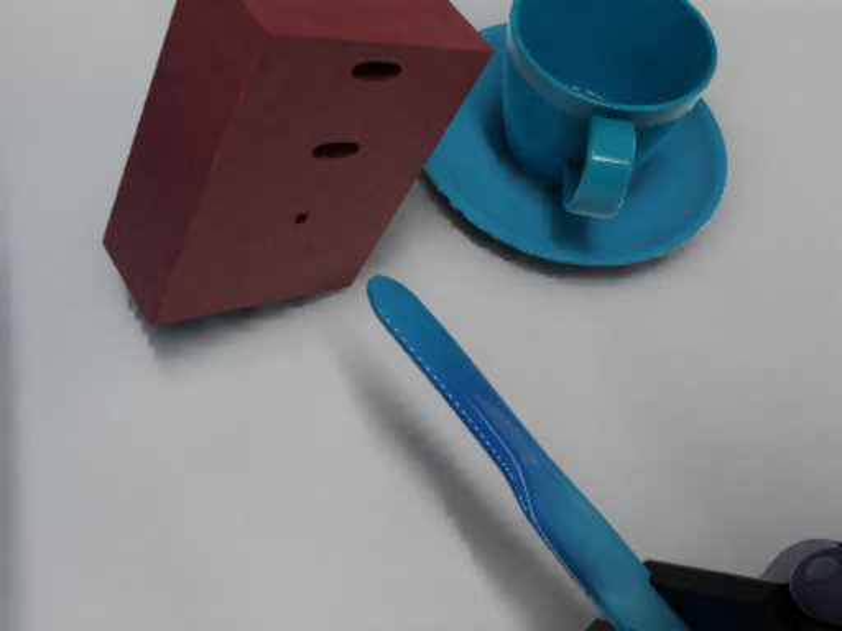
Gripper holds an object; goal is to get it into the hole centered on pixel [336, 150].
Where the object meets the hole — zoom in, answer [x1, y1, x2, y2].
[140, 60, 580, 500]
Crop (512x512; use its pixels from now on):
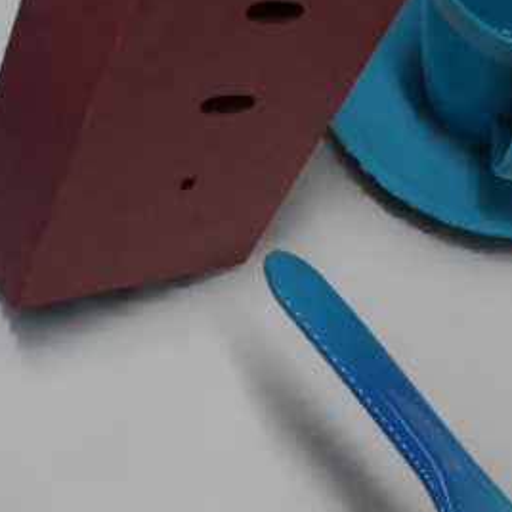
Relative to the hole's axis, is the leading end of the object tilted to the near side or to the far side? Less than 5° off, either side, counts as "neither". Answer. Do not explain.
near side
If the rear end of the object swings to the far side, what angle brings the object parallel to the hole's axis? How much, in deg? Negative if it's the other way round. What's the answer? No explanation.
-13
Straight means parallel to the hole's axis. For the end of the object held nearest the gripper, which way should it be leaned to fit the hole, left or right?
left
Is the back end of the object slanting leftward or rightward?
It slants rightward.
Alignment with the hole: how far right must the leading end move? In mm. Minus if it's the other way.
9
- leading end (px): [271, 254]
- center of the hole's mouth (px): [228, 104]
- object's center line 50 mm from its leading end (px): [463, 487]
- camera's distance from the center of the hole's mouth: 17.6 cm
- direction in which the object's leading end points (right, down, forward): [-0.63, -0.76, 0.14]
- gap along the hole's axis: 30 mm
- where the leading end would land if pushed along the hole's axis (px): [184, 133]
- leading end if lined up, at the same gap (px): [317, 222]
